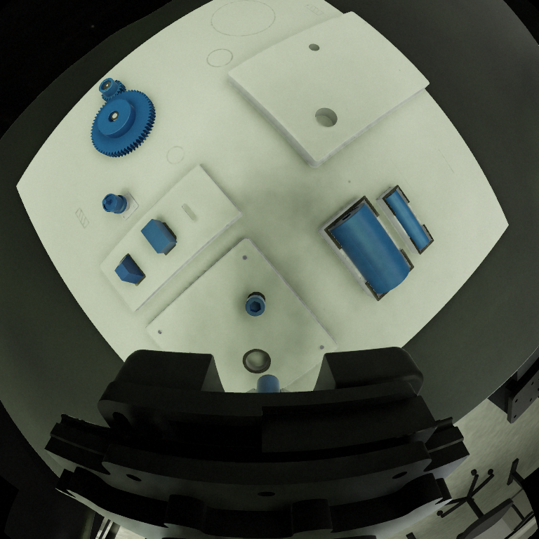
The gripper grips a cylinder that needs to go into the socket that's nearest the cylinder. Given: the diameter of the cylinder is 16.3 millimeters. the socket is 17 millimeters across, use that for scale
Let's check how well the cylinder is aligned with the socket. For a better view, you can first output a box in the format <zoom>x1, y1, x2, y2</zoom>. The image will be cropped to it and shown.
<zoom>220, 320, 320, 420</zoom>
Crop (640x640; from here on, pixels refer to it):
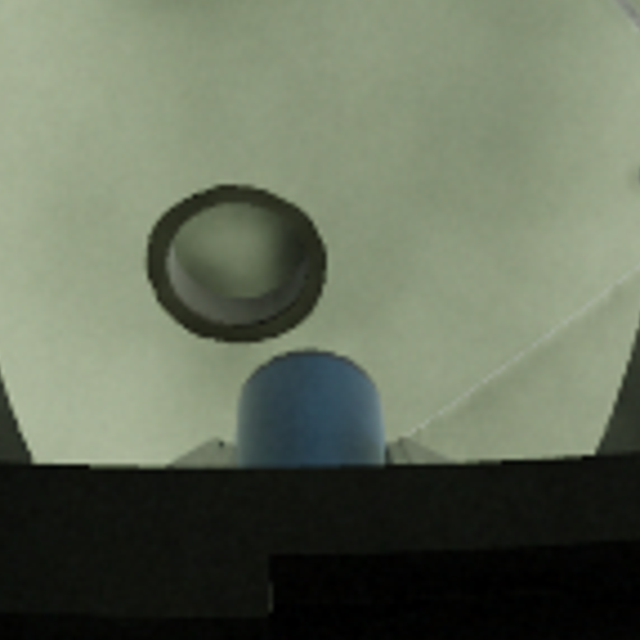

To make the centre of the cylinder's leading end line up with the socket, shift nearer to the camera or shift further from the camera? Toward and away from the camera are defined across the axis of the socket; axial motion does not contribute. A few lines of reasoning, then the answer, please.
Leading end at (309, 412), socket at (237, 266)
Gap along the axis ≈ 20.7 mm
Pushed straight in, it lands at (308, 324)
Its miss has a component of 55.5 px further from the camera
Scale that way ≈ 7.11 px/mm
Offset = 55.5 / 7.11 = 7.8 mm
Final answer: nearer

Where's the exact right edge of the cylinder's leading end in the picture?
(382, 413)

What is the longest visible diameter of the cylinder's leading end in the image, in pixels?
146 px

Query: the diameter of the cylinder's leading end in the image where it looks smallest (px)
126 px

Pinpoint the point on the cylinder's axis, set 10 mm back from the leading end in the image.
(310, 453)

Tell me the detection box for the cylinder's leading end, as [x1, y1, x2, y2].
[236, 347, 382, 474]

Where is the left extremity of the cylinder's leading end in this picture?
(236, 409)

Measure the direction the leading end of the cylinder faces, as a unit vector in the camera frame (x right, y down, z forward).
[-0.01, -0.02, 1.00]

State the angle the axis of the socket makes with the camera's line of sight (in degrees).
27 degrees

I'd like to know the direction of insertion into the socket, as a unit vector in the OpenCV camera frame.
[-0.01, -0.11, 0.99]
